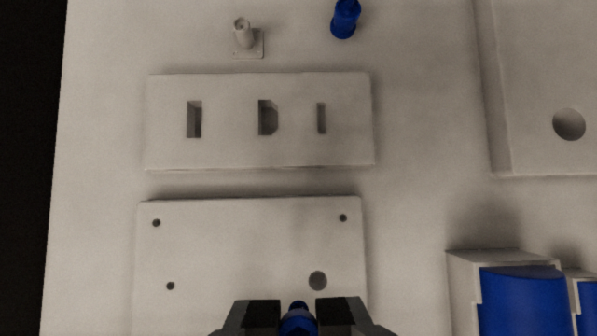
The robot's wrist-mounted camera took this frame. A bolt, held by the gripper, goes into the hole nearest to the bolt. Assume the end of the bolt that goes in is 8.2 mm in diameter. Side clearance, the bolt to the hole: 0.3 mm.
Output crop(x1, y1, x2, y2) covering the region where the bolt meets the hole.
crop(220, 226, 330, 336)
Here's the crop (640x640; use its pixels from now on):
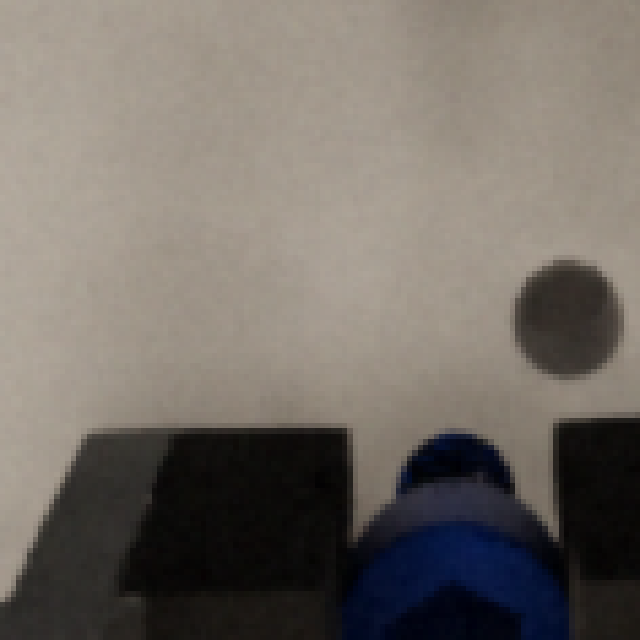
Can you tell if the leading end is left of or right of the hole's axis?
Left
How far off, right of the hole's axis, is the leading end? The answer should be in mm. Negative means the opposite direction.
-10.4
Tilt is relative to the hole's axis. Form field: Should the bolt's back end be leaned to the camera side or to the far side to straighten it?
The back end should be leaned 9° to the far side.
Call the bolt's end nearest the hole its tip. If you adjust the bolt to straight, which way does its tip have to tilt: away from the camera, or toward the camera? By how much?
Toward the camera, 9 degrees
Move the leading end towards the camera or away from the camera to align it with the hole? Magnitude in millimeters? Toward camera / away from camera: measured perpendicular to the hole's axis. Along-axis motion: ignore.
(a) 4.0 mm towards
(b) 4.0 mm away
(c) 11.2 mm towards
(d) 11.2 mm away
a
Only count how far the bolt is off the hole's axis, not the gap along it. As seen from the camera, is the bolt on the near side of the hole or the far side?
far
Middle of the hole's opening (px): [568, 319]
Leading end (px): [455, 496]
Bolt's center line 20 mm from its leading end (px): [456, 607]
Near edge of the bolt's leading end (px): [446, 430]
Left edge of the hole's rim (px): [514, 328]
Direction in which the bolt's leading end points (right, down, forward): [0.00, 0.27, 0.96]
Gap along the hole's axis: 17.6 mm
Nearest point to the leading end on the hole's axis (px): [594, 410]
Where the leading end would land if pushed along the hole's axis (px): [451, 391]
